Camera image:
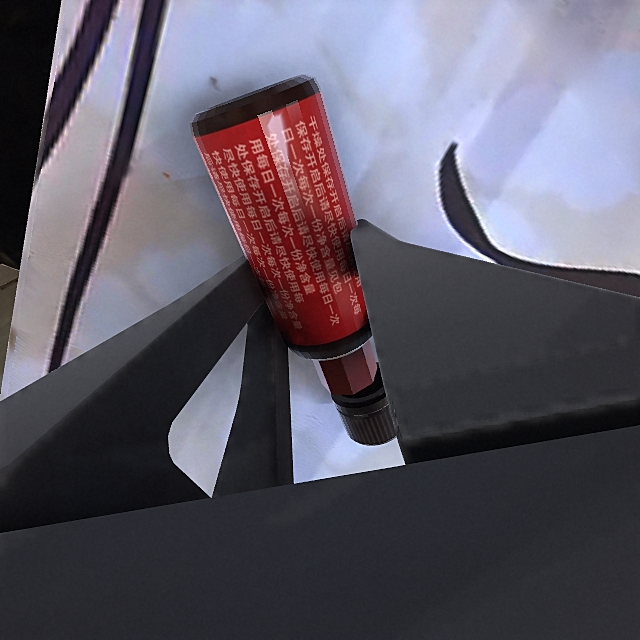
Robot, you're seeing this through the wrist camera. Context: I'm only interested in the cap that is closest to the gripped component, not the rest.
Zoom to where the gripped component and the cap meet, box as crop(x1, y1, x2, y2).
crop(210, 150, 500, 440)
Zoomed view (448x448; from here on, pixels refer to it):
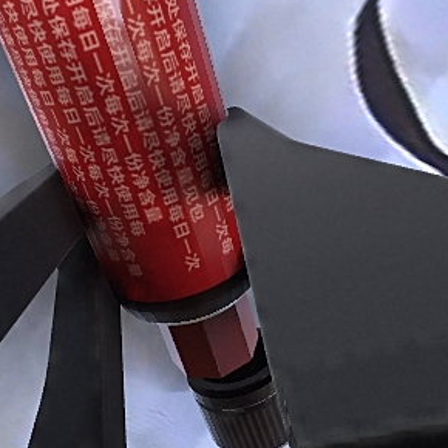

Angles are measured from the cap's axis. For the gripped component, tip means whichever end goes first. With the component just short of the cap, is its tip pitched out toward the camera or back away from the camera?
Back away from the camera

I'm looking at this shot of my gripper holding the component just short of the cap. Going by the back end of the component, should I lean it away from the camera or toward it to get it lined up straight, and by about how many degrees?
Away from the camera, 6°

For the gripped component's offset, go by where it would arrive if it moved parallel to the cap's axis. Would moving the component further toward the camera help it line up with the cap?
No

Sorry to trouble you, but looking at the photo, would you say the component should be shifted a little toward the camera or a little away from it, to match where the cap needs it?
away

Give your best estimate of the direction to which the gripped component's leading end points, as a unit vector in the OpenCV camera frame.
[0.30, 0.81, 0.51]

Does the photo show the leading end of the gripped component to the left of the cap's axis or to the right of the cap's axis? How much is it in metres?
left, 0.0027 m

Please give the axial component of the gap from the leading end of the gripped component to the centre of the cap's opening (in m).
0.0077 m

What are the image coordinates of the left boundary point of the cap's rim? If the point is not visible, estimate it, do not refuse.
(196, 371)

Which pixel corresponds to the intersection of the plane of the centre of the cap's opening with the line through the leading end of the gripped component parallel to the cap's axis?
(228, 382)

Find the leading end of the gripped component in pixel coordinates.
(215, 348)

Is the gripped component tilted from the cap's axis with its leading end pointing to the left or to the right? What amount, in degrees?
left, 1°

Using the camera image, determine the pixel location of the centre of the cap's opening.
(235, 357)
